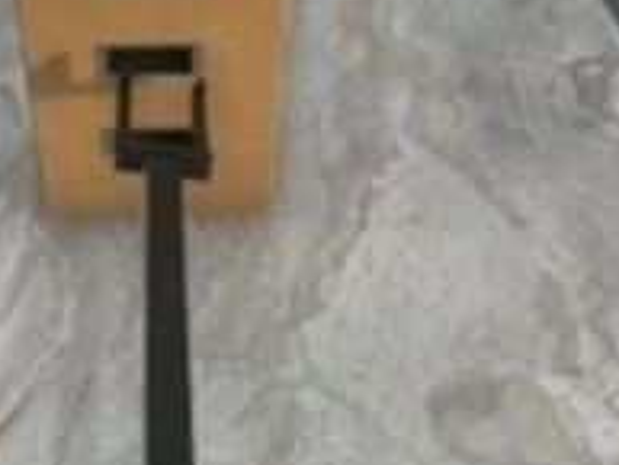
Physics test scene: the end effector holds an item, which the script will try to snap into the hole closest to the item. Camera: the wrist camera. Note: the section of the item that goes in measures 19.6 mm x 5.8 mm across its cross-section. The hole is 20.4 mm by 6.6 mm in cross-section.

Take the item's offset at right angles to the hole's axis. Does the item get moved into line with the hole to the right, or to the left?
left

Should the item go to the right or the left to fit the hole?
It should go to the left.

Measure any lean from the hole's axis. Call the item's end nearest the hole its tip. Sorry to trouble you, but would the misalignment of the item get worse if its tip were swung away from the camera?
Yes

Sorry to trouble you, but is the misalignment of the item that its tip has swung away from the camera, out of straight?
Yes

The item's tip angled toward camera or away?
away

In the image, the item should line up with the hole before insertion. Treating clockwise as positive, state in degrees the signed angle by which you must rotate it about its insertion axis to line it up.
-9°

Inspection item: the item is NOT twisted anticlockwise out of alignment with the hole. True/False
True

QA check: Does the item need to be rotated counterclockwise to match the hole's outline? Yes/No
Yes
